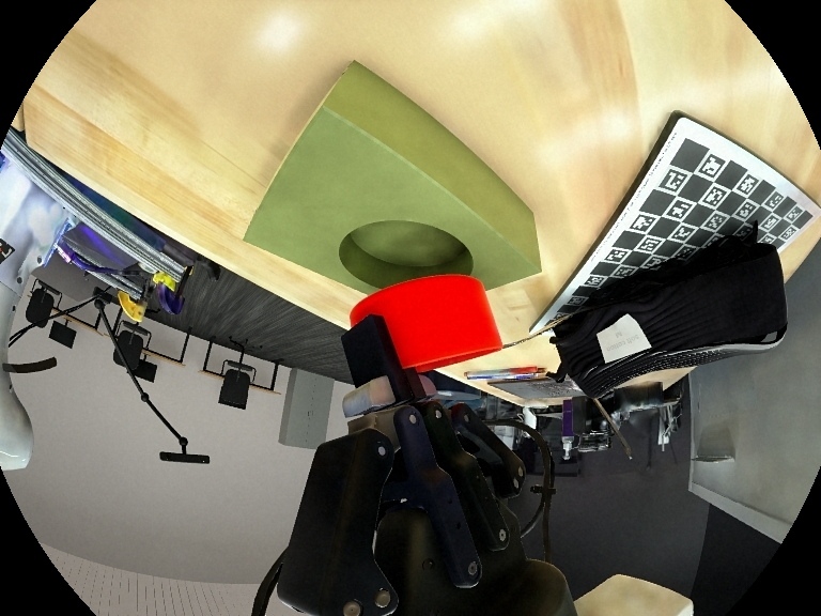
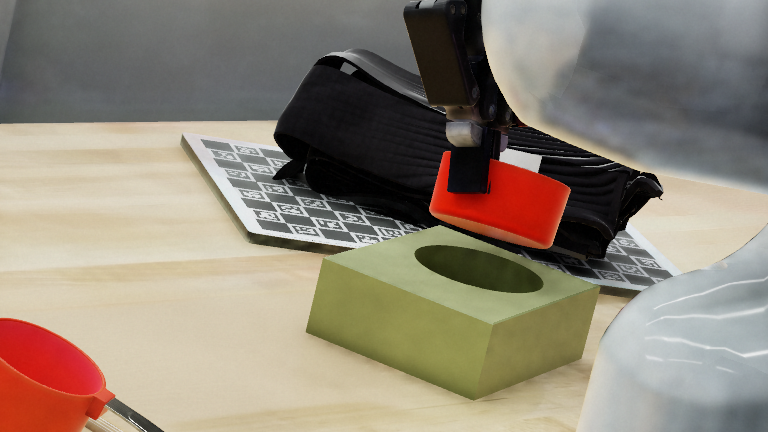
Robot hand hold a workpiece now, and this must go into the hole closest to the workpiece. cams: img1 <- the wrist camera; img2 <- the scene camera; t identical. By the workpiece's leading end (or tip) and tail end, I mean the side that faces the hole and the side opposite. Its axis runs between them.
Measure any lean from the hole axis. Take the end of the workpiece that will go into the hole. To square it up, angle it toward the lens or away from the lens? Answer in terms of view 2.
Away from the lens

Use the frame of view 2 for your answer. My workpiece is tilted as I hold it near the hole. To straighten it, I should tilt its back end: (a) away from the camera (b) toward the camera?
b

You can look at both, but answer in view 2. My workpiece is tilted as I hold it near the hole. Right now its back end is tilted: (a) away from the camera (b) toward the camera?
a

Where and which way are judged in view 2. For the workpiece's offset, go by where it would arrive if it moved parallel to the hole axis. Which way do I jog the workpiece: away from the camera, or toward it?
toward

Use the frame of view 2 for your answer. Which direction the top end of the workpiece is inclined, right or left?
It is inclined to the right.

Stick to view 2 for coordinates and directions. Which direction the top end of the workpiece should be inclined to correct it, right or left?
It should be inclined to the left.

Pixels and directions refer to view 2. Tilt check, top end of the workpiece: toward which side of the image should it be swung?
Left
